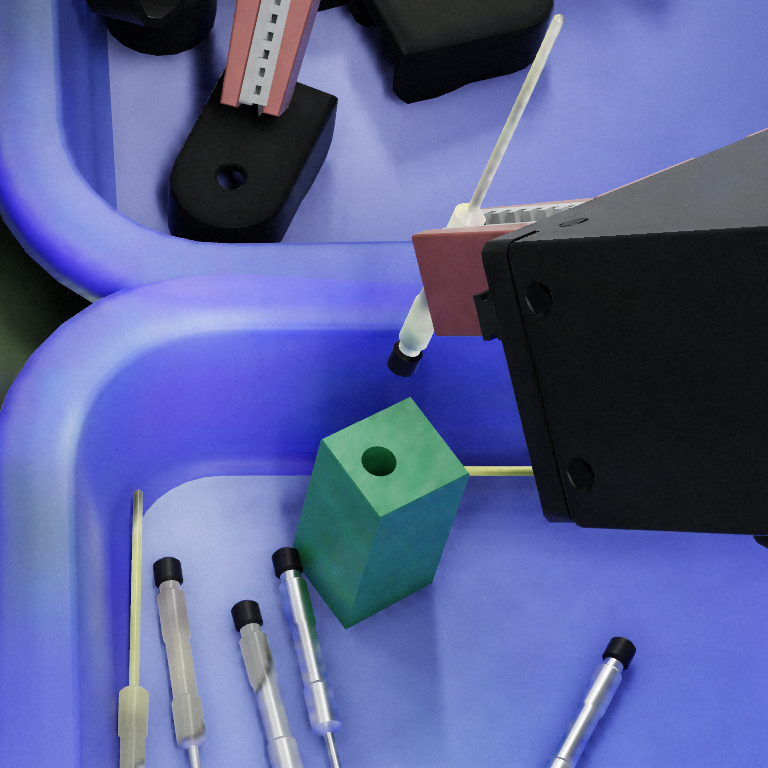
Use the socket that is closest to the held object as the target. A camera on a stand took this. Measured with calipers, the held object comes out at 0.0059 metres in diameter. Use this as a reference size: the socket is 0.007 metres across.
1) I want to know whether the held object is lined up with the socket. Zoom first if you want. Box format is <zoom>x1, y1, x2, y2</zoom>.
<zoom>240, 270, 480, 510</zoom>
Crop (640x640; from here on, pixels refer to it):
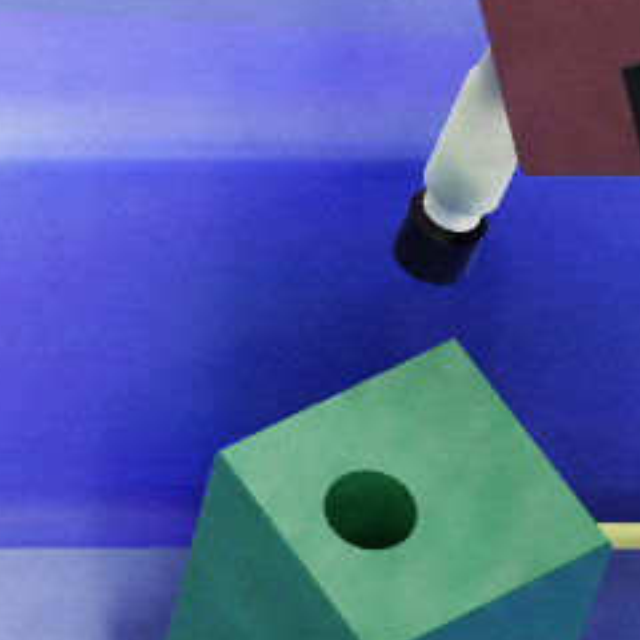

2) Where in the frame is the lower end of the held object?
x=427, y=261

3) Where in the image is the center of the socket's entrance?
x=370, y=510

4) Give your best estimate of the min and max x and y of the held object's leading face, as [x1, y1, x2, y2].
[388, 231, 466, 292]

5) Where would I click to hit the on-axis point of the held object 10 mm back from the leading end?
x=470, y=167

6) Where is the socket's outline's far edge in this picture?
x=381, y=472

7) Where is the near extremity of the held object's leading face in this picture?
x=420, y=289

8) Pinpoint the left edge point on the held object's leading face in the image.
x=389, y=246

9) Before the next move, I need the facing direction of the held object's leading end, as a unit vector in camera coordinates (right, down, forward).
[-0.30, 0.66, 0.69]

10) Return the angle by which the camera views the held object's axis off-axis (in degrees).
47

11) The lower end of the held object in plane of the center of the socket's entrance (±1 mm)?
No

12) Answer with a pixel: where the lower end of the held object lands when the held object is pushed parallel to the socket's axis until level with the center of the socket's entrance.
x=369, y=457

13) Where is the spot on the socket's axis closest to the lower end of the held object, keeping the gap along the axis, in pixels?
x=429, y=315

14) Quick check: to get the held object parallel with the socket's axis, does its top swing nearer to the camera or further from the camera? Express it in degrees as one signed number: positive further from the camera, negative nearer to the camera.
-10

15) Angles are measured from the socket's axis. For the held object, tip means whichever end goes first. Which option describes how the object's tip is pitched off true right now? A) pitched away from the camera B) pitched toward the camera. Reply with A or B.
B

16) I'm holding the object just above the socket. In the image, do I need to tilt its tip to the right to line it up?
Yes

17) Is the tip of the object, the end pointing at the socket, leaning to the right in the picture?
No

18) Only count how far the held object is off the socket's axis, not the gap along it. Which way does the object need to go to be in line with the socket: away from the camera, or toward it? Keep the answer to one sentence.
It needs to go toward the camera.

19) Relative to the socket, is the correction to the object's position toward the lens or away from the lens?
Toward the lens

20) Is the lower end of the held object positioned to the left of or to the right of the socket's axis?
Left
